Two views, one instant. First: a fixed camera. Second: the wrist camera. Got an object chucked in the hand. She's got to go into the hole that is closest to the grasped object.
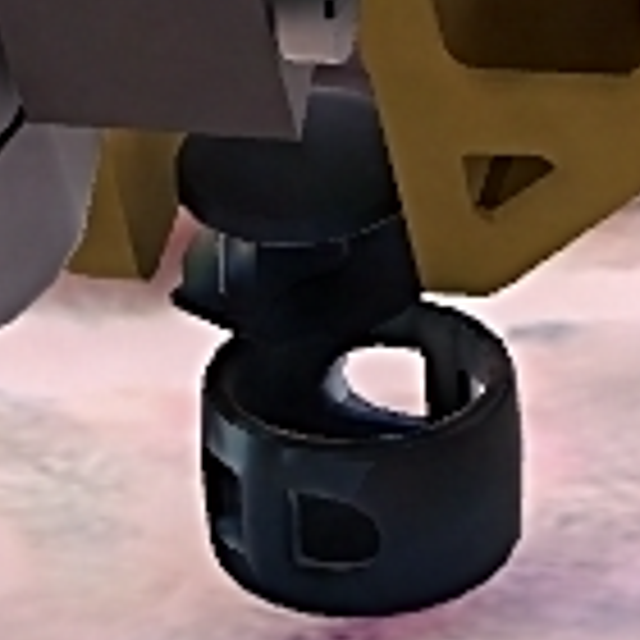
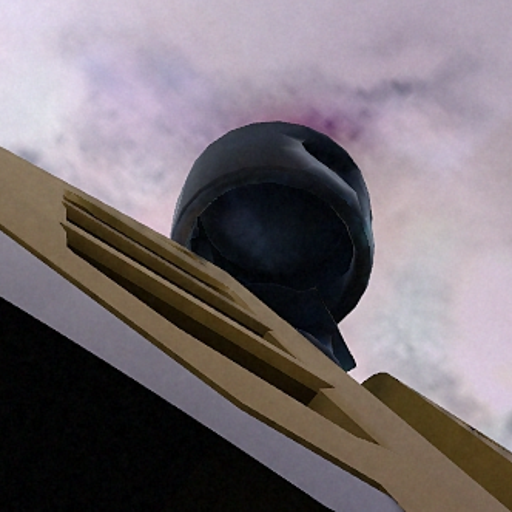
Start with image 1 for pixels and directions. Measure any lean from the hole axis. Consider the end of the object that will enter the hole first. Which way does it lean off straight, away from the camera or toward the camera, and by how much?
Away from the camera, 4°
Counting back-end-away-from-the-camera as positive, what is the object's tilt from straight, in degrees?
-4 degrees
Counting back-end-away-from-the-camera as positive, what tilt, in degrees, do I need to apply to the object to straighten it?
4 degrees
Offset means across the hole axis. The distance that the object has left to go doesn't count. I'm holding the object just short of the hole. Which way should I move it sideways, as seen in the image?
Right.
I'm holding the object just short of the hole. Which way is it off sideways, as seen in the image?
Left.
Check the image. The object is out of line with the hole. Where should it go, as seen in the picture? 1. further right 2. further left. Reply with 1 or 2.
1
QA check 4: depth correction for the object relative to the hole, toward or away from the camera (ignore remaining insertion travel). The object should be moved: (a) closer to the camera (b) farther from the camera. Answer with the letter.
a
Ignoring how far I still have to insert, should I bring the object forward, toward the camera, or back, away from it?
I should bring it forward.
